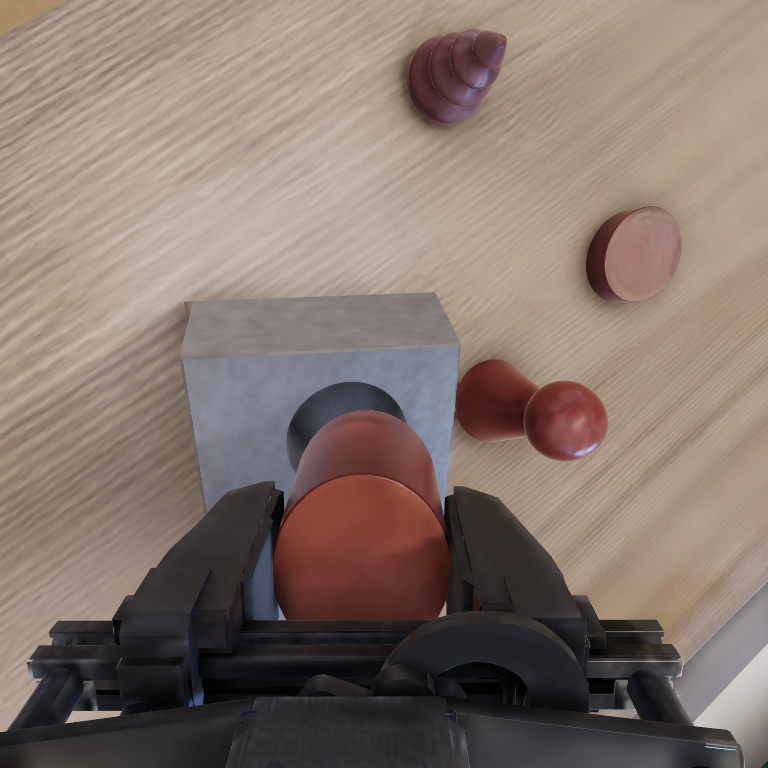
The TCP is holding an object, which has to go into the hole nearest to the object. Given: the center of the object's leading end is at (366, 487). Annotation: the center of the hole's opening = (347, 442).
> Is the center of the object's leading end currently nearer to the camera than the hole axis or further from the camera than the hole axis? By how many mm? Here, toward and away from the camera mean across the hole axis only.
nearer, 8.1 mm
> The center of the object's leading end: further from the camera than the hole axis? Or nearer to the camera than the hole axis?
nearer
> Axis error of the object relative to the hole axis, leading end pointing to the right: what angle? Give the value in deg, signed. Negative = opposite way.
5
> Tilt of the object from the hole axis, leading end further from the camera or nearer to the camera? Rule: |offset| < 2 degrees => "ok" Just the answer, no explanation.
further
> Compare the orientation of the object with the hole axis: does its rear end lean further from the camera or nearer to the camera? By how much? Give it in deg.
nearer, 17 degrees
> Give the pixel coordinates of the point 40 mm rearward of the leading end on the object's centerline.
(364, 570)
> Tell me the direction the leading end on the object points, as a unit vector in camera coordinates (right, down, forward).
[-0.02, -0.26, 0.97]
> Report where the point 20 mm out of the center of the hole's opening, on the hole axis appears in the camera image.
(354, 485)
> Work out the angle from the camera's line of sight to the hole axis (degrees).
37 degrees
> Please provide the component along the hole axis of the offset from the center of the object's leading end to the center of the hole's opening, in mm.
30.9 mm
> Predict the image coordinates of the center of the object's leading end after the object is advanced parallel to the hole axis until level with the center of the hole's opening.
(354, 418)
